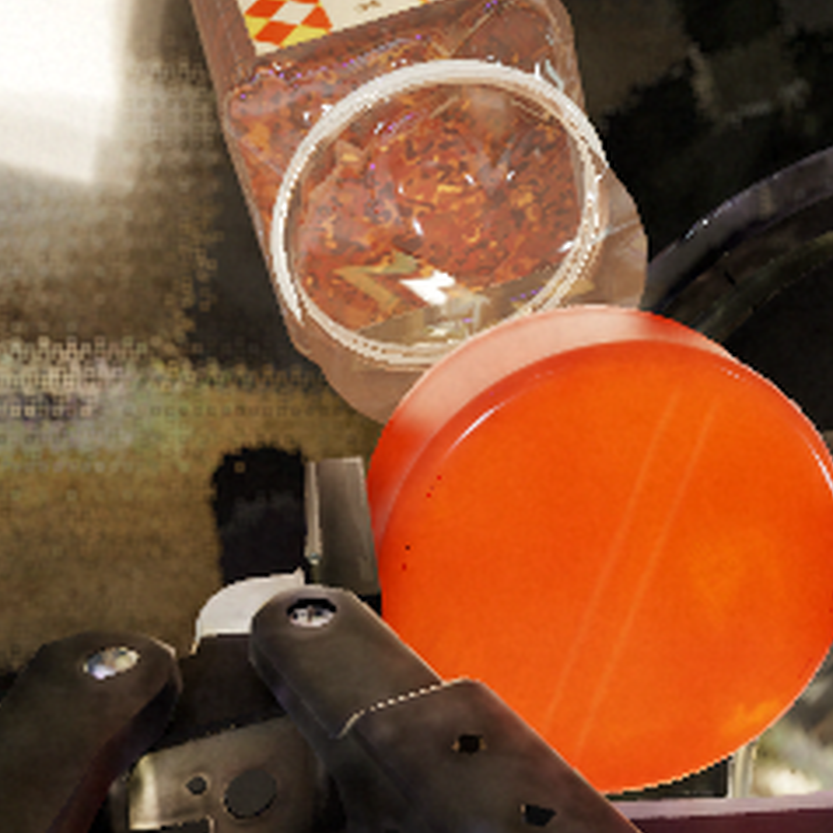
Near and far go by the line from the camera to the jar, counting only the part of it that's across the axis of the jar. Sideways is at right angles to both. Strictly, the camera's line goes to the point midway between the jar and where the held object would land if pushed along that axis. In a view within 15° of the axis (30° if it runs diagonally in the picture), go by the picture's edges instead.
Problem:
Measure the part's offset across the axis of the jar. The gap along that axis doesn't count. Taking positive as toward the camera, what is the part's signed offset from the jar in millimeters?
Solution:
-15.0 mm

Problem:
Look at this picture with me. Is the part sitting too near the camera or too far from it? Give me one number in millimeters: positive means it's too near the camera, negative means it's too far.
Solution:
-15.0 mm

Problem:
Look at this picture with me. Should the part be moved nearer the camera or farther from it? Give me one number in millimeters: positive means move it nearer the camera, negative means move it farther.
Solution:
+15.0 mm

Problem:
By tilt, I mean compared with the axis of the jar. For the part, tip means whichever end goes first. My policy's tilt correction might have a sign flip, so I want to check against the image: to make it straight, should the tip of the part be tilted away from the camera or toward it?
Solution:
The tip should be tilted toward the camera.

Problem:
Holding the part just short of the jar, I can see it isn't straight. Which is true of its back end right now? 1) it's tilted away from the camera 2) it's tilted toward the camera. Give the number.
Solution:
2
